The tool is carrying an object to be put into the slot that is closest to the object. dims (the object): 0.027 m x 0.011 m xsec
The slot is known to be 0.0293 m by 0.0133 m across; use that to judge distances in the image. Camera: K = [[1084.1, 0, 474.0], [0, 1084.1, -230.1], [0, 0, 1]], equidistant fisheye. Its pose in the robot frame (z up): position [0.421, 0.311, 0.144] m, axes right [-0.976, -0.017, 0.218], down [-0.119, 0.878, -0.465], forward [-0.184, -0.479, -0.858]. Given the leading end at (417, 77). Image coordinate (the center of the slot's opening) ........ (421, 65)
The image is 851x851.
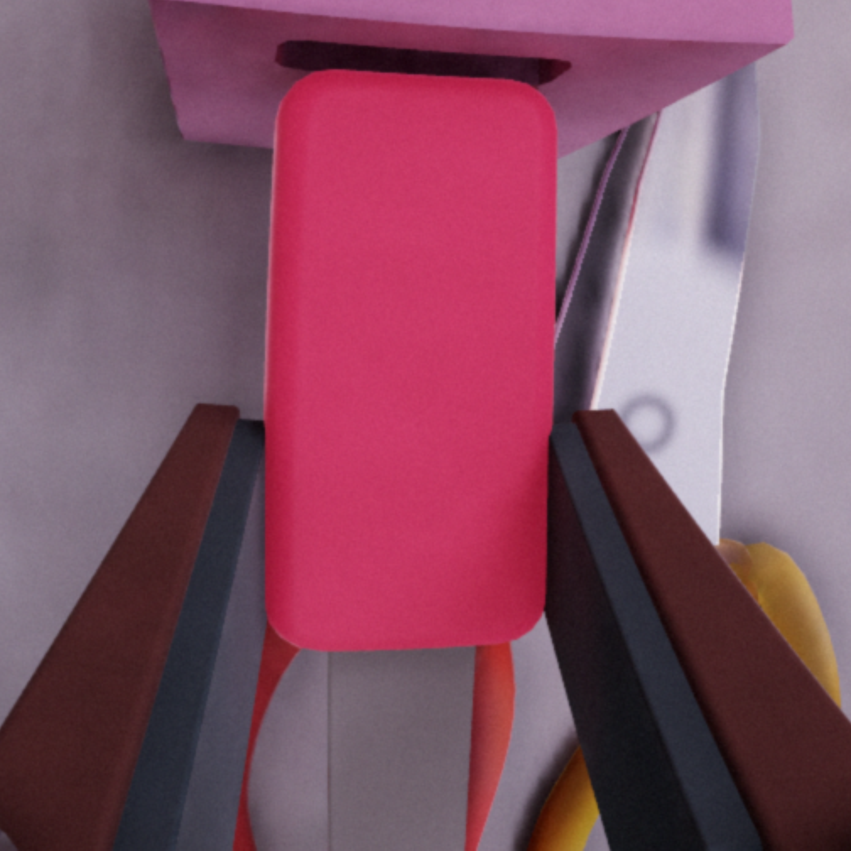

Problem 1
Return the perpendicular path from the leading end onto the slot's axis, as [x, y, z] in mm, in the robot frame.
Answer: [-0.8, 0.0, -2.2]
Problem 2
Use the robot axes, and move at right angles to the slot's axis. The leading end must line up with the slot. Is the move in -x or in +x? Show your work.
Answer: Move right ≈ 0.4 mm, along [-0.99, 0.00, 0.16]
Move away from the camera ≈ 2.3 mm, along [-0.16, 0.00, -0.99]
x: 0.4 × -0.99 + 2.3 × -0.16 = -0.8 mm
Answer: -x
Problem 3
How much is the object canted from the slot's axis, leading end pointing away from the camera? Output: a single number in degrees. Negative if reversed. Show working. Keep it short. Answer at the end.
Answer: If it were straight, the object would be seen about 78° from end-on
It's seen about 84° from end-on
Its rear end leans 84 - 78 = 6° away from the camera, so its leading end points towards the camera
Answer: -6
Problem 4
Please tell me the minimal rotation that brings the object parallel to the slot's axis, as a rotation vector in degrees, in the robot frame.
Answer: [6, 0, -1]
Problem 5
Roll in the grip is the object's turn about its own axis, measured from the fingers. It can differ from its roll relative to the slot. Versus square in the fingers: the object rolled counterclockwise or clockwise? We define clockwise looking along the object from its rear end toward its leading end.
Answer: Clockwise
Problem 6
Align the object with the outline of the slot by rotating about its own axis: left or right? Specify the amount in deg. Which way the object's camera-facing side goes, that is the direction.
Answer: Left, 1°
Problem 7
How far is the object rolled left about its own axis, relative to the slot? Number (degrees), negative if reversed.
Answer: -1
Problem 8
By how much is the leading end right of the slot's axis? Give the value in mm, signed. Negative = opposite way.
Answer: -0.4
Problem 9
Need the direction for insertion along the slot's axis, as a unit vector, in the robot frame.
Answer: [0.00, -1.00, 0.00]
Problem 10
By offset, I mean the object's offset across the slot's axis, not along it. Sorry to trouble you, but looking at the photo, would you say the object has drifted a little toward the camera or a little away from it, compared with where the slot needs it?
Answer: toward
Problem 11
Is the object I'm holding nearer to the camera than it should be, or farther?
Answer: It's nearer than it should be.
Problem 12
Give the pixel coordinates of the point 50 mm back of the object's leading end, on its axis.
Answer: (404, 567)
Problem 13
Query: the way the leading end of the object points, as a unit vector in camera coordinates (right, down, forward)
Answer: [0.02, -0.92, 0.38]
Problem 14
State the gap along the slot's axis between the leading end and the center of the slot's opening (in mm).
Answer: 1.8 mm
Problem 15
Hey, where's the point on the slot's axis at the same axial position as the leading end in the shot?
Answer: (421, 82)
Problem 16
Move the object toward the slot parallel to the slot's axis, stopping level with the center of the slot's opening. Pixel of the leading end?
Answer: (417, 60)
